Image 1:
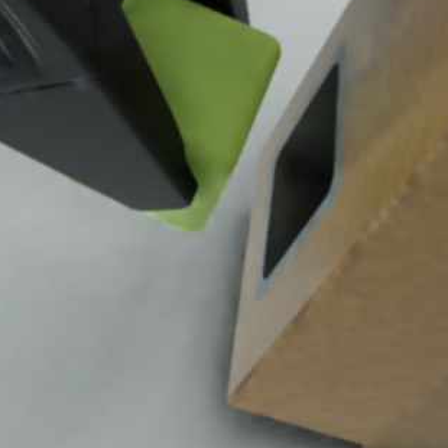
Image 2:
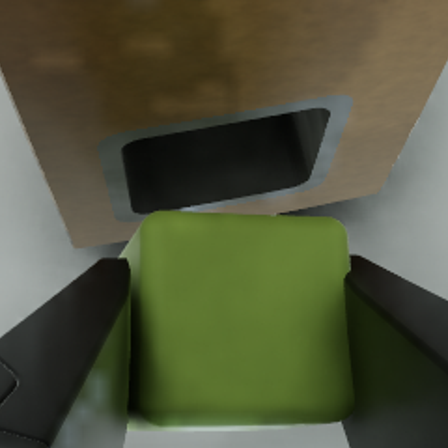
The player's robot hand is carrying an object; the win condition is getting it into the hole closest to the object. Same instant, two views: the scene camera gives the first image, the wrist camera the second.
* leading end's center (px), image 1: (243, 142)
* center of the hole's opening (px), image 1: (300, 170)
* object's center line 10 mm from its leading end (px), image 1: (186, 117)
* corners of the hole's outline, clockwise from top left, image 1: (339, 55), (333, 187), (261, 286), (275, 157)
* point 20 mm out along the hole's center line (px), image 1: (183, 131)
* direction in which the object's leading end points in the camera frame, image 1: [0.92, 0.39, -0.04]
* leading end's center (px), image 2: (223, 236)
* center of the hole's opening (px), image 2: (224, 166)
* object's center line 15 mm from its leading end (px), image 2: (225, 345)
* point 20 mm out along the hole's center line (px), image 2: (253, 302)
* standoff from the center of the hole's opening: 10.0 mm
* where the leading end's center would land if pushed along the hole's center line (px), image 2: (209, 169)
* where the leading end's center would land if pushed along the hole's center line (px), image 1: (300, 161)
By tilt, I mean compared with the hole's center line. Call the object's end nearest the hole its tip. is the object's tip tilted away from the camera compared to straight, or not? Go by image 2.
no
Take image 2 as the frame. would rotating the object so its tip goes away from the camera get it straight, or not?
yes
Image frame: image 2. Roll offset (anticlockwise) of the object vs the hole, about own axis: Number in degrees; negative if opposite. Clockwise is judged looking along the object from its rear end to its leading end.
-13
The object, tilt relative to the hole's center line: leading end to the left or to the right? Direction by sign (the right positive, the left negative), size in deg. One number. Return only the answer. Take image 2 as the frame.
10
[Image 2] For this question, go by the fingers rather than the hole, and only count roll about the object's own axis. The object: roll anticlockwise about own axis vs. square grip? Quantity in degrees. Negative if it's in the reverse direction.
-11
